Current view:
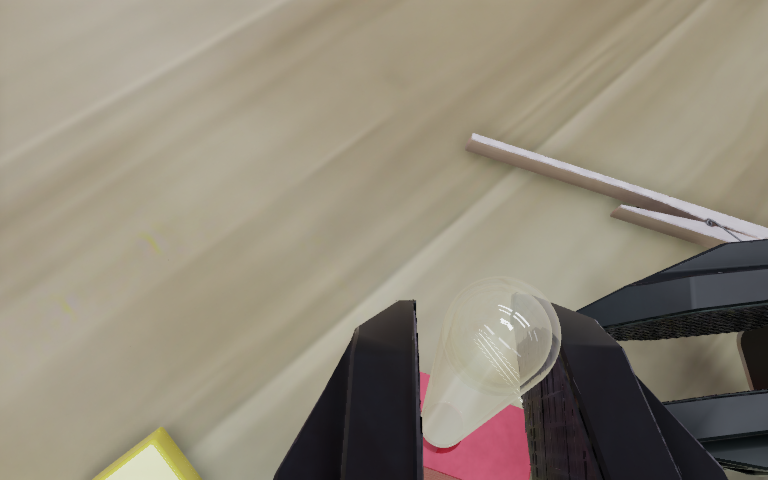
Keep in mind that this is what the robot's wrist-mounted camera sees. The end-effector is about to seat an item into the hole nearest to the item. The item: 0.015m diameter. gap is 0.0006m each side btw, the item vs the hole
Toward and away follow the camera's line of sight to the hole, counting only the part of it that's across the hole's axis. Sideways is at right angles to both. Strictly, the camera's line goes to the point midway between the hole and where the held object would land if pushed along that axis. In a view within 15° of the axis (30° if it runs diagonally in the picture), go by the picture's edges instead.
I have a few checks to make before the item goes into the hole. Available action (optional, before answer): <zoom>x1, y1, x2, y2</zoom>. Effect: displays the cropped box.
<zoom>380, 330, 530, 480</zoom>
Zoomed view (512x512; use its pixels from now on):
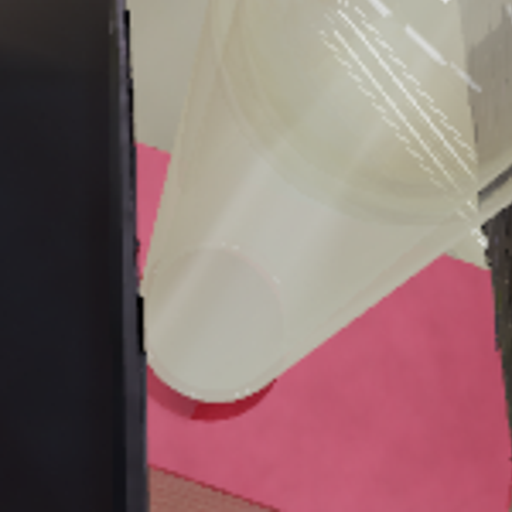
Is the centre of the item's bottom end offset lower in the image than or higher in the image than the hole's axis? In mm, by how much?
0.7 mm higher
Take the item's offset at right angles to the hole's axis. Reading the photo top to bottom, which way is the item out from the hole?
Toward the top
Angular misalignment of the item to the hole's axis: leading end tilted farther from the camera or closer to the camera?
farther
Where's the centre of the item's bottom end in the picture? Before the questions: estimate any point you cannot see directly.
[214, 319]
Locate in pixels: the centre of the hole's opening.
[204, 332]
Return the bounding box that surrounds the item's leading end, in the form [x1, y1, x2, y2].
[135, 237, 294, 402]
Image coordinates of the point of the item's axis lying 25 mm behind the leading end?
[228, 297]
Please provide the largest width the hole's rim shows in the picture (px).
177
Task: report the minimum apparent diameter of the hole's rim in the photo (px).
161
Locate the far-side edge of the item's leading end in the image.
[285, 282]
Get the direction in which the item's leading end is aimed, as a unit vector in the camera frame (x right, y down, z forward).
[0.04, 0.33, 0.94]
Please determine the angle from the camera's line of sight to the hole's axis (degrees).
18
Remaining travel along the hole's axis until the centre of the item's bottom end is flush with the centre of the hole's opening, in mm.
4.4 mm
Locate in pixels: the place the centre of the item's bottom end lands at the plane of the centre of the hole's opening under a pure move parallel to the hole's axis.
[202, 325]
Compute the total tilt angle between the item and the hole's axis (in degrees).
14
